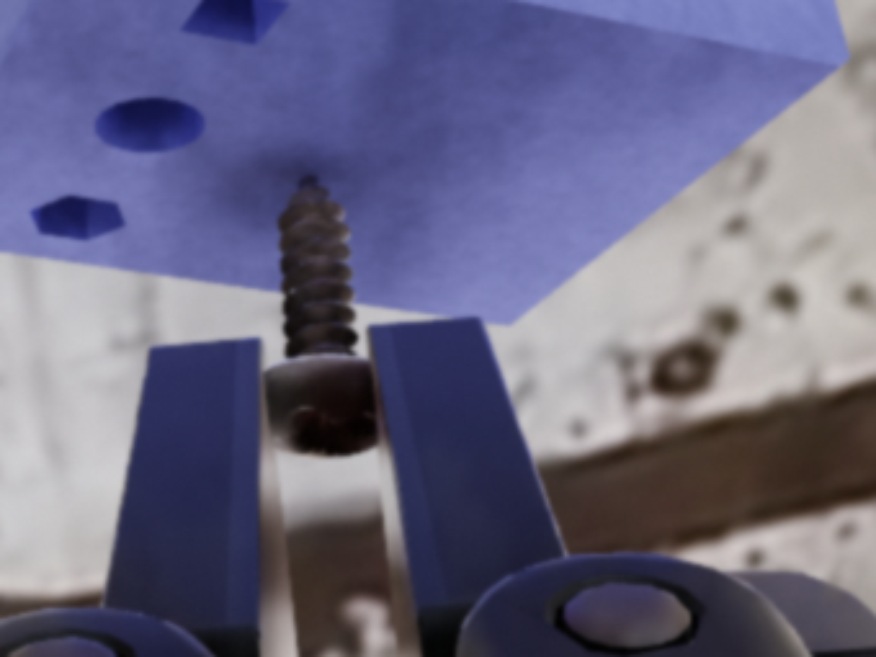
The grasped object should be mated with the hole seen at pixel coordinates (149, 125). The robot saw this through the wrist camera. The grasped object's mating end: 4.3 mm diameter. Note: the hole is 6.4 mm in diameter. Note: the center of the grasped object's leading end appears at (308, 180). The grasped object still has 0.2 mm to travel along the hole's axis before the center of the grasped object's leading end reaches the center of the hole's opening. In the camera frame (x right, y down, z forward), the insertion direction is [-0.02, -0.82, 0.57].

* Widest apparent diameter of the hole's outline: 111 px
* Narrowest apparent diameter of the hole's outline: 54 px
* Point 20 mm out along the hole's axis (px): (159, 458)
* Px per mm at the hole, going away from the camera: 8.5
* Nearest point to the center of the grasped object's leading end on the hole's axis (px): (149, 129)
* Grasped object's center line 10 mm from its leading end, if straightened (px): (320, 333)
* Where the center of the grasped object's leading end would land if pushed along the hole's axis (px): (308, 177)
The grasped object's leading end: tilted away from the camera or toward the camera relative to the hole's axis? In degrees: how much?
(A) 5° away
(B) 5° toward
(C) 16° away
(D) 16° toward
A
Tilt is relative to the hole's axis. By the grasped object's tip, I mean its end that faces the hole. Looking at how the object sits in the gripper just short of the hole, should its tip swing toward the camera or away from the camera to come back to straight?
Its tip should swing 5° toward the camera.
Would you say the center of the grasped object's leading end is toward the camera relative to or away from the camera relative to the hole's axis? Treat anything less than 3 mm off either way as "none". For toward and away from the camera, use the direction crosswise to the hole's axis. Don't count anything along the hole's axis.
Away
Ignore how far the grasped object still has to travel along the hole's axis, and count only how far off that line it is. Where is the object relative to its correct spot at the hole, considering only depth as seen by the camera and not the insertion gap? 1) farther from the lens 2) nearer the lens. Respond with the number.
1
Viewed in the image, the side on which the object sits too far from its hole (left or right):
Right
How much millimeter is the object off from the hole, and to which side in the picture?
9 mm to the right
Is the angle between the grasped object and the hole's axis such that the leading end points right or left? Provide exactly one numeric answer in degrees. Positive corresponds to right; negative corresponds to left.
1
